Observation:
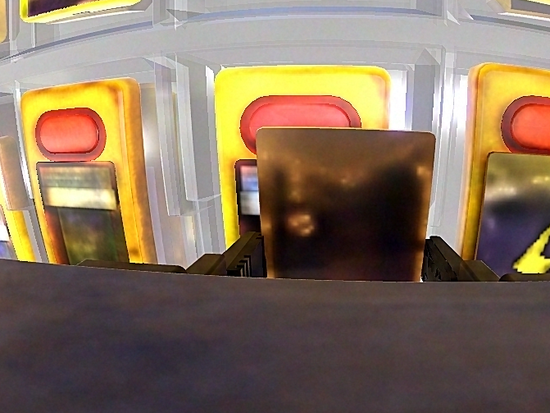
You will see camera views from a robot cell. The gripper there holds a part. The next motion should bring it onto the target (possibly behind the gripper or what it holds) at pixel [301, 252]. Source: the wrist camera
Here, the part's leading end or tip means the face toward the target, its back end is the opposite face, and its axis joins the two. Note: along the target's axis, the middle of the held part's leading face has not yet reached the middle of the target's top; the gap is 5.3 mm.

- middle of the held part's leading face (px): (342, 255)
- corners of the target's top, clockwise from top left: (211, 69), (392, 67), (370, 385), (242, 375)
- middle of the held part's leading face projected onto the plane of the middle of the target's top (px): (343, 248)

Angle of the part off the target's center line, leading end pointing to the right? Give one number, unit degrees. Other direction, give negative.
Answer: -1.2

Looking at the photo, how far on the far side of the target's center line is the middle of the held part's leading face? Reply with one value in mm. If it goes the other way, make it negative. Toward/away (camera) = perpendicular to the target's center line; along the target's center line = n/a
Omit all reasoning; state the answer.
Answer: -5.3

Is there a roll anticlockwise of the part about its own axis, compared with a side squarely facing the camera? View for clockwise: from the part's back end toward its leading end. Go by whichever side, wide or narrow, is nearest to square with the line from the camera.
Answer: yes

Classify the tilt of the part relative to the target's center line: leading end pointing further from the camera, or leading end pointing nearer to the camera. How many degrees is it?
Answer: 1.2° nearer

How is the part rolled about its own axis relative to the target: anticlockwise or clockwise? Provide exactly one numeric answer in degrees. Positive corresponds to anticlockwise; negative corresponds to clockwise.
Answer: 0.0

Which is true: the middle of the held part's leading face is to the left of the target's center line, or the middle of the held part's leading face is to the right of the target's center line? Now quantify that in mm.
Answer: 14.4 mm right

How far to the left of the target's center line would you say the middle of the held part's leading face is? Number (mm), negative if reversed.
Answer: -14.4
